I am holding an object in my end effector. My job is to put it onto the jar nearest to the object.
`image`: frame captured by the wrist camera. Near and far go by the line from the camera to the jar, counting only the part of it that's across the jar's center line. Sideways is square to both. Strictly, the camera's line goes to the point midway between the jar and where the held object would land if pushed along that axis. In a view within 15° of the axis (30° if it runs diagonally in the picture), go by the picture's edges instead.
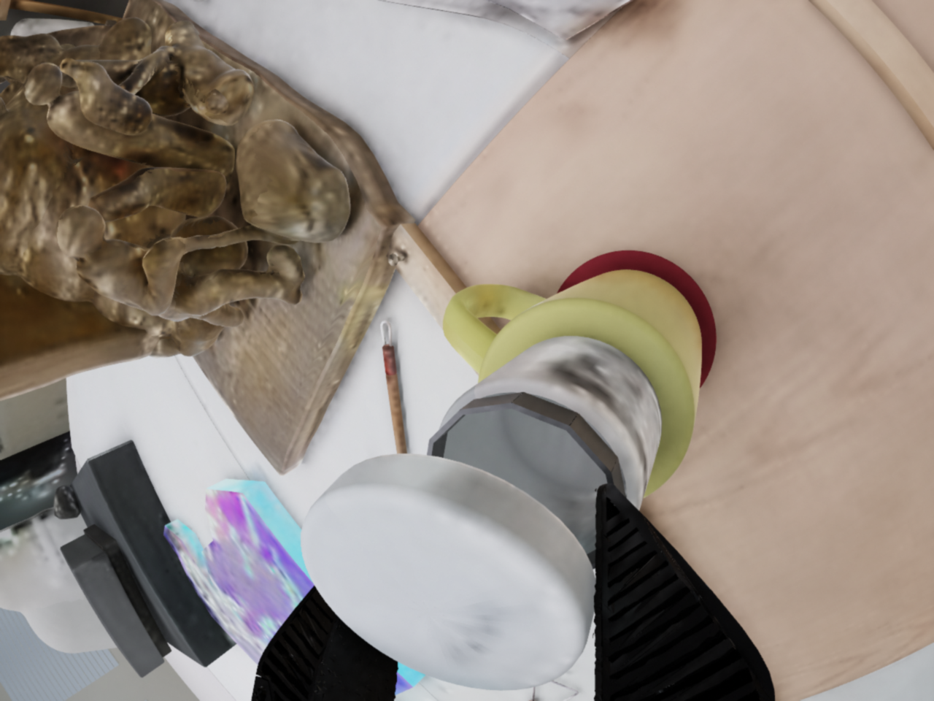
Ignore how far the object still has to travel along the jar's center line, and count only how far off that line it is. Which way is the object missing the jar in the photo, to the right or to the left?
It's missing it to the left.
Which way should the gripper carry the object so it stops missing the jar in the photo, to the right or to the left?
It should carry it to the right.
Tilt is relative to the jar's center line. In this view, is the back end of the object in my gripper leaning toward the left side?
No
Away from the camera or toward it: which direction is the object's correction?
Toward the camera.
